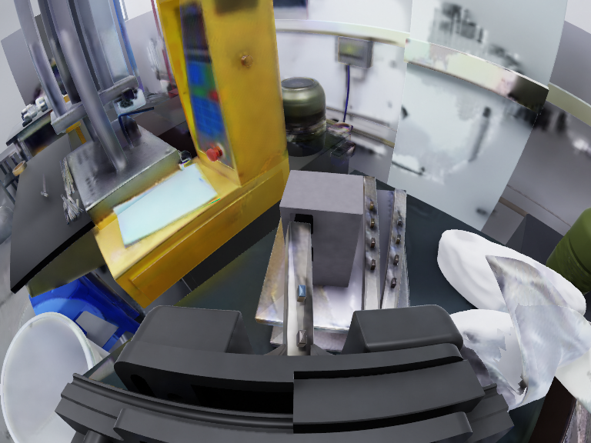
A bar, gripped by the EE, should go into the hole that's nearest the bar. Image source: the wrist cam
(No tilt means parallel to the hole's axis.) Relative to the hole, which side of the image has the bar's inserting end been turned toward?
Left

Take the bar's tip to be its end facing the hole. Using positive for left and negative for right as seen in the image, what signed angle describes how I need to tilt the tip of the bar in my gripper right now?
-10°

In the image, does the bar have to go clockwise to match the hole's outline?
No.

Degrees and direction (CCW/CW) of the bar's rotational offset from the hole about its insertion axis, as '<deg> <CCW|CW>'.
11 CW

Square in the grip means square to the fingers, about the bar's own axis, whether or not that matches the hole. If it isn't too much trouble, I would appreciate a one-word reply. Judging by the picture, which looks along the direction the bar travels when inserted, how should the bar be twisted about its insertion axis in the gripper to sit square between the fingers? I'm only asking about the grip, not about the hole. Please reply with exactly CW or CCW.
CCW

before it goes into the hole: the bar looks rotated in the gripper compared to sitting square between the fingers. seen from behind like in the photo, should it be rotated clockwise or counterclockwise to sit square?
counterclockwise

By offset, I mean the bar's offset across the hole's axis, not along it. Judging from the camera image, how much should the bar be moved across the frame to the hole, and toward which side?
2.0 mm toward the right

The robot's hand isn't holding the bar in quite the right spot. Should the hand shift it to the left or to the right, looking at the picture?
It should shift it to the right.
